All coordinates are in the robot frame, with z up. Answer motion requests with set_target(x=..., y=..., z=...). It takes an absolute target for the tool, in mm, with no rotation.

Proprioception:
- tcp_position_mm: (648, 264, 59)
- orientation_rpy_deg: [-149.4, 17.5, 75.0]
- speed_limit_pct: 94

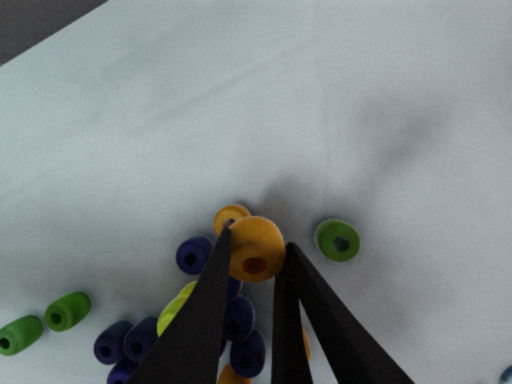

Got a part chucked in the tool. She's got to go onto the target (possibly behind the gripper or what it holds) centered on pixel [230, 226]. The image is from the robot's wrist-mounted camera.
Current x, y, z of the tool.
(648, 264, 59)
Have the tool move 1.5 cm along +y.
set_target(x=648, y=279, z=59)
